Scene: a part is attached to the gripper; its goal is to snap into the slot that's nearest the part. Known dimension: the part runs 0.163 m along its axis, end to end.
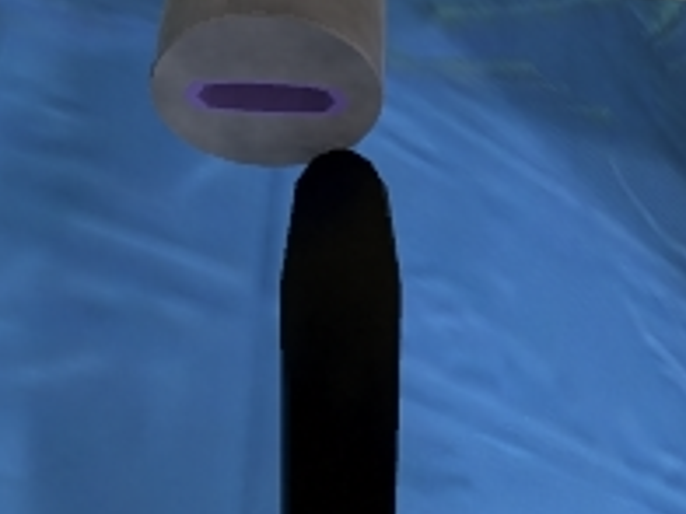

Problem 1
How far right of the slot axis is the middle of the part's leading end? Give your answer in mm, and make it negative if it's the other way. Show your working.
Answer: Leading end at (342, 155), slot at (265, 97)
Gap along the axis ≈ 1.2 mm
Pushed straight in, it lands at (343, 148)
Its miss has a component of 80.7 px right
Scale that way ≈ 8.27 px/mm
Offset = 80.7 / 8.27 = 9.8 mm
So: 9.8
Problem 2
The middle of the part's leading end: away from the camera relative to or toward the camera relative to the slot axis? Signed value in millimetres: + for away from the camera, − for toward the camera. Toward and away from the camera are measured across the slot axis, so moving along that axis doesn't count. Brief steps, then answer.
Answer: Leading end at (342, 155), slot at (265, 97)
Gap along the axis ≈ 1.2 mm
Pushed straight in, it lands at (343, 148)
Its miss has a component of 44.5 px away from the camera
Scale that way ≈ 5.18 px/mm
Offset = 44.5 / 5.18 = 8.6 mm
So: 8.6
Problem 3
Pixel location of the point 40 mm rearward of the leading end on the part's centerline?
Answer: (331, 436)
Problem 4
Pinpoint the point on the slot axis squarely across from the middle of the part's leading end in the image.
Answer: (265, 104)
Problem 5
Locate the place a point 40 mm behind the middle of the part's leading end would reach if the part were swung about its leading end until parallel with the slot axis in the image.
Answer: (327, 438)
